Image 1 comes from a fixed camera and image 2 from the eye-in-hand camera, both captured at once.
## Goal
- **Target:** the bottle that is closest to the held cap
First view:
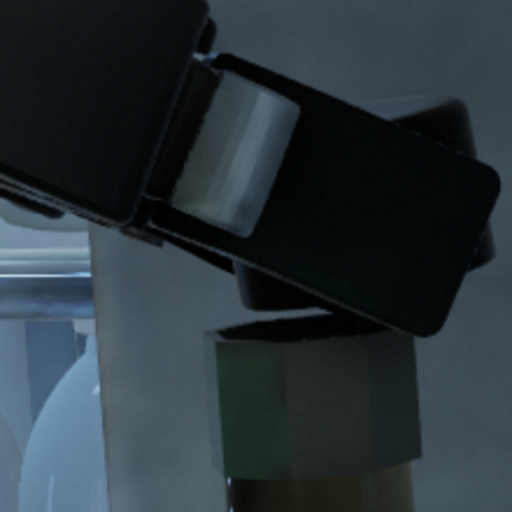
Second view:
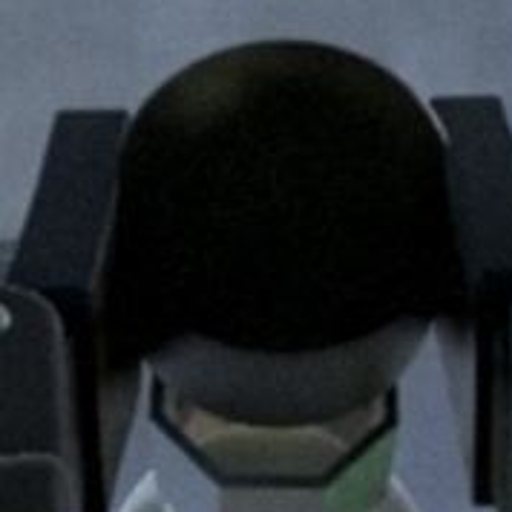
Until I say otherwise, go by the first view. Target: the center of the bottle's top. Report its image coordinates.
(307, 326)

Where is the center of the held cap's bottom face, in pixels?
(369, 283)

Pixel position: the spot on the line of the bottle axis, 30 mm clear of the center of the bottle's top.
(290, 75)

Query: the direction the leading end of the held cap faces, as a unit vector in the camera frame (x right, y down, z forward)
[0.18, 0.97, 0.14]

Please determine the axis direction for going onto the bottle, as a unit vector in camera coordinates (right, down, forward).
[0.06, 0.99, 0.12]

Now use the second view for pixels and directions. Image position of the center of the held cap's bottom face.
(280, 280)

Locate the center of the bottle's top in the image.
(275, 374)

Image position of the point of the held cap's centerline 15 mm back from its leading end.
(282, 205)

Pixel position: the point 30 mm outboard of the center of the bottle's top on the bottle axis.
(276, 187)

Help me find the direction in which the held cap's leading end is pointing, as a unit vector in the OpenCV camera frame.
[-0.03, 0.49, 0.87]

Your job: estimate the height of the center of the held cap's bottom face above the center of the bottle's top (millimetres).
5

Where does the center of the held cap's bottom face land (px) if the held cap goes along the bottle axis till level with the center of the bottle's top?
(280, 305)

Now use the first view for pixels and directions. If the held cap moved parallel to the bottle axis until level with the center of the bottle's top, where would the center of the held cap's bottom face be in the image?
(372, 321)

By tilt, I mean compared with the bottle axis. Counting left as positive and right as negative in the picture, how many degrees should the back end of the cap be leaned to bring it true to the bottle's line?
-7°

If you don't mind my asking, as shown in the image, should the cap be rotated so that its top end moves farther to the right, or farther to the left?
Its top end should move 7° farther to the right.

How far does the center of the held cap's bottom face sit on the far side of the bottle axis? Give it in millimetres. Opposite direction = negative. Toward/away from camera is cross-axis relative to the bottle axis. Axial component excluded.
1

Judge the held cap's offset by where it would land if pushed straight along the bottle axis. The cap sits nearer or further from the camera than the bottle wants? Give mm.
Further, 1 mm.
